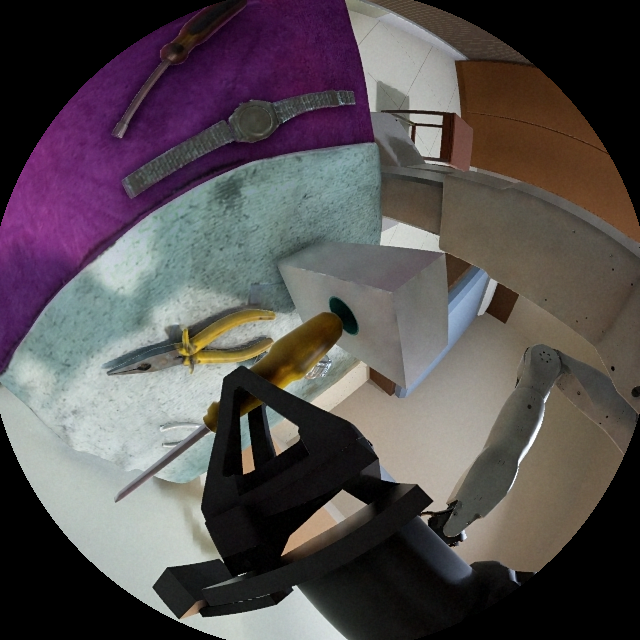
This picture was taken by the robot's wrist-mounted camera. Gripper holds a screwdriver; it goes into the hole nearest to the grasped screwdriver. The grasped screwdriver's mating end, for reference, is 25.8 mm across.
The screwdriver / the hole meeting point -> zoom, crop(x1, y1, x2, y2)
crop(160, 290, 380, 510)
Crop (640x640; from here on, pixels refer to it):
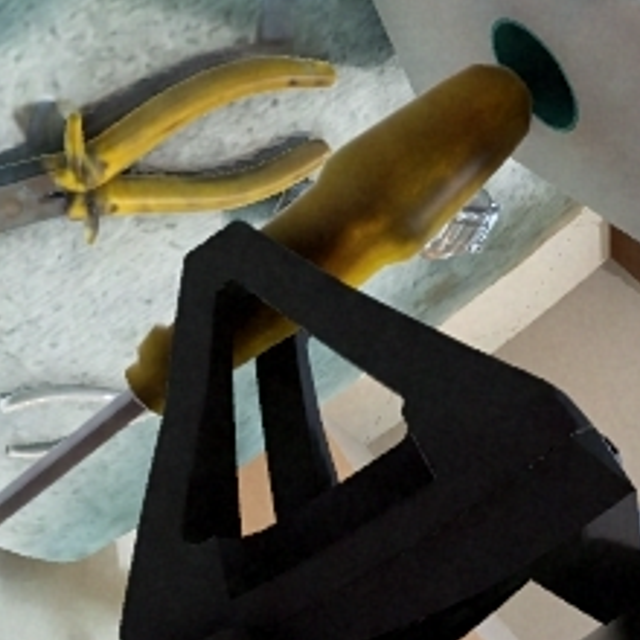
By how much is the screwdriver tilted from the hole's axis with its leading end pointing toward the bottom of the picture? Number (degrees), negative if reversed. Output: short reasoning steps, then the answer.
Leading end at [516, 84]
50 mm back along its center line: [332, 239]
If it were straight, that would be at [317, 219]
The difference has a component of 24.6 px toward the bottom of the picture
At about 5.1 px/mm, that's 24.6 / 5.1 = 4.8 mm
Its rear end leans asin(4.8 / 50) = 6° that way, so its leading end points toward the top of the picture
Final answer: -6
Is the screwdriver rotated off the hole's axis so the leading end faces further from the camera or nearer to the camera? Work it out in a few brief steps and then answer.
If it were straight, the screwdriver would be seen about 67° from end-on
It's seen about 70° from end-on
Its rear end leans 70 - 67 = 3° further from the camera, so its leading end points nearer to the camera
Final answer: Nearer
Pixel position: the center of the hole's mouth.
[532, 76]
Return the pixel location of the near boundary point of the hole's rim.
[555, 61]
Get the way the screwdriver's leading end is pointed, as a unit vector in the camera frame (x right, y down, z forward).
[0.74, -0.61, 0.28]
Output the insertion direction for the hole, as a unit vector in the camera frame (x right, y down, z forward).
[0.79, -0.52, 0.32]
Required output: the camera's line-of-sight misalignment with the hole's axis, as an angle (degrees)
66
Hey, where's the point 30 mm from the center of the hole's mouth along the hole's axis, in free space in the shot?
[419, 154]
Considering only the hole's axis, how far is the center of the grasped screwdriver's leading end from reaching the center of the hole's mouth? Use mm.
4.3 mm
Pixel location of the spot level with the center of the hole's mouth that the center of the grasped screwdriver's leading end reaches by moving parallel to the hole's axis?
[531, 74]
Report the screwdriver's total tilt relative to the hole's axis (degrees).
6
